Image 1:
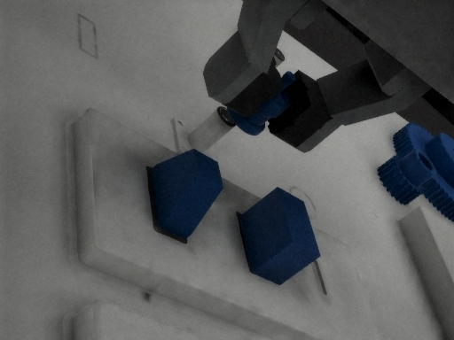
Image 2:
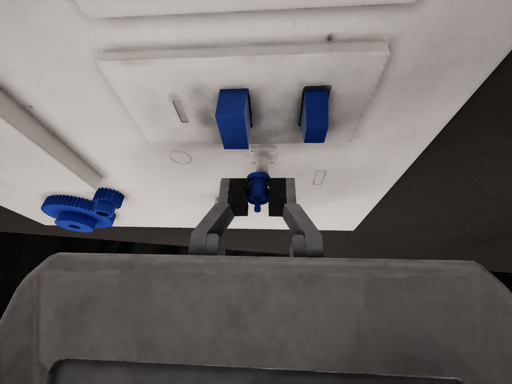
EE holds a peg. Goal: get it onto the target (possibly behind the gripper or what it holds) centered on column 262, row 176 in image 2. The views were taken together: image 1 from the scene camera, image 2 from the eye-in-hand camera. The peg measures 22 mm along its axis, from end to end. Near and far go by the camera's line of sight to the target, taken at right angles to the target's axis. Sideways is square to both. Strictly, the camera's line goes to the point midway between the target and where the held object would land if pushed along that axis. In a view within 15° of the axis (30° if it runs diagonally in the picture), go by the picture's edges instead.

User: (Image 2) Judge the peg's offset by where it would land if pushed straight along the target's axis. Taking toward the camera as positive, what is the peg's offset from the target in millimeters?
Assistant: 4 mm
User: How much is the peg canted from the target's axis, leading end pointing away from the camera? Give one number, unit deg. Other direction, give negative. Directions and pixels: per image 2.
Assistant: 0
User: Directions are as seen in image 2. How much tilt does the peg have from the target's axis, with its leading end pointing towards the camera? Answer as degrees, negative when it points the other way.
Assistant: 0
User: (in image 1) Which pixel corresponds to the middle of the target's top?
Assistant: (227, 115)
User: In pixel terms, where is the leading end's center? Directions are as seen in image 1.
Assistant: (242, 118)
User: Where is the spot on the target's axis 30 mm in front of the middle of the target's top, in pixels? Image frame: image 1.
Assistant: (293, 56)
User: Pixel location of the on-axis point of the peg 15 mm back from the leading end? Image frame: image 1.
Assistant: (275, 89)
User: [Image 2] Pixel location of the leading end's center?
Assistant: (258, 178)
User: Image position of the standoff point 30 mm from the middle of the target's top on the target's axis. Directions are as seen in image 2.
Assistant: (260, 220)
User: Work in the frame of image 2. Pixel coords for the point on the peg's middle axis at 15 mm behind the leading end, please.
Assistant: (257, 199)
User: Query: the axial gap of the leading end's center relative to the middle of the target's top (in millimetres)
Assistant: 4
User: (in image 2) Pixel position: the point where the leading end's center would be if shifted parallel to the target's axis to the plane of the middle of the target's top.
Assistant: (258, 172)
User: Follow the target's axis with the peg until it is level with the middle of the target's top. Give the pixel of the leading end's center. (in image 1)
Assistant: (233, 126)
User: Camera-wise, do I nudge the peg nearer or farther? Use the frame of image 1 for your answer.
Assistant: farther
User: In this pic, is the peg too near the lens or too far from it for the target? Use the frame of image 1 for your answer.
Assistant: Too near
